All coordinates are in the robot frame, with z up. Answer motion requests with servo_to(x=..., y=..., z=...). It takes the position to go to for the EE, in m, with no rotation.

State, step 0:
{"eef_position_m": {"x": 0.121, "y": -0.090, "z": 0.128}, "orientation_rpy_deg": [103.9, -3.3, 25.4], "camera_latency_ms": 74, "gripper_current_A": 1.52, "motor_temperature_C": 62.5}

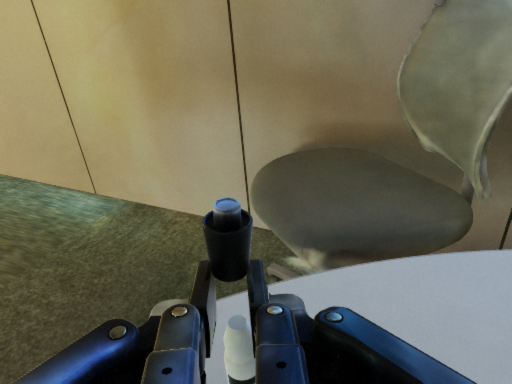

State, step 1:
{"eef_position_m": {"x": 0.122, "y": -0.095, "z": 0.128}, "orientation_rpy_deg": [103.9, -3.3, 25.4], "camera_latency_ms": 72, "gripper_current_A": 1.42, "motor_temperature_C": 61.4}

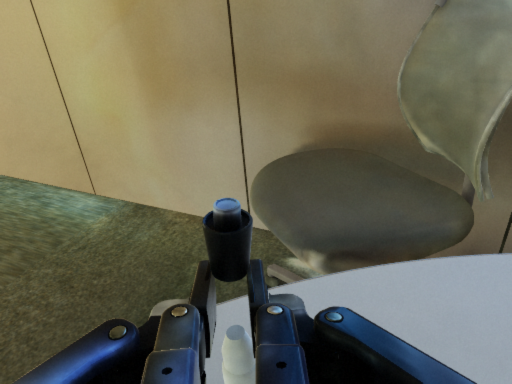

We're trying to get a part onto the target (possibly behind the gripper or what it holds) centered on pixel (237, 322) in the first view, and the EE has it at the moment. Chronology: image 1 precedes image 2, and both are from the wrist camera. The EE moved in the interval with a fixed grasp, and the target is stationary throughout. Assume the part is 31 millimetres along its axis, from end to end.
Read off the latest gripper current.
1.42 A

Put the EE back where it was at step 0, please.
servo_to(x=0.121, y=-0.090, z=0.128)
